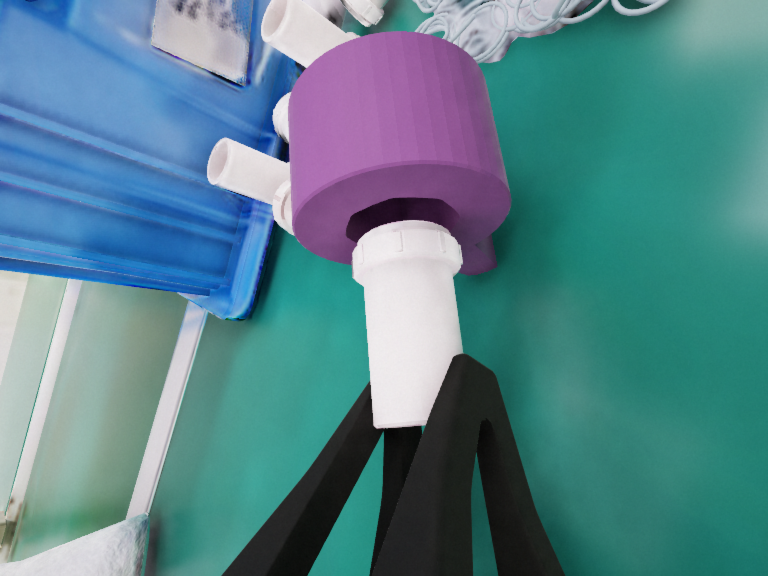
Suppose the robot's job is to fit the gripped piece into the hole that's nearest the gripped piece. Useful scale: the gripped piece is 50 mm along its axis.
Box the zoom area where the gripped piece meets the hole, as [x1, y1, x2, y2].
[210, 110, 590, 490]
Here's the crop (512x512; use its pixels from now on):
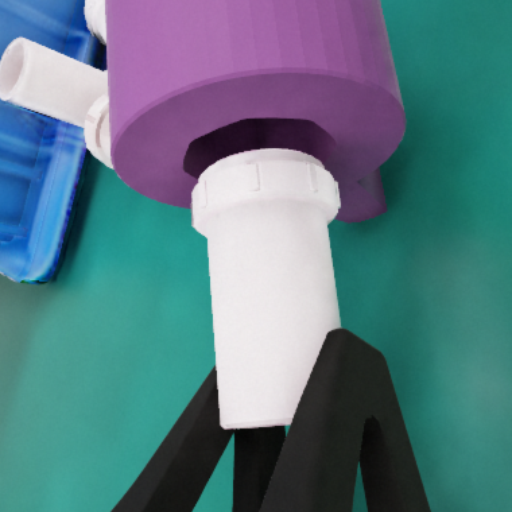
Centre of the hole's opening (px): (258, 156)
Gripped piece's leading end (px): (261, 175)
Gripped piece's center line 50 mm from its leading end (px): (286, 421)
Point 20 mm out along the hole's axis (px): (270, 249)
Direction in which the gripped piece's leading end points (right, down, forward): [-0.08, -0.95, 0.31]
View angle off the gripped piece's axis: 66°
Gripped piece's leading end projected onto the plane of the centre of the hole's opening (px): (260, 167)
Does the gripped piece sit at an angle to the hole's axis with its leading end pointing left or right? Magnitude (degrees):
Right, 1°
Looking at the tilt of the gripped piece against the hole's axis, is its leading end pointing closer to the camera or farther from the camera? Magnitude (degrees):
Closer, 1°
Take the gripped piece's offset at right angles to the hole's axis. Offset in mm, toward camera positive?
-5.1 mm
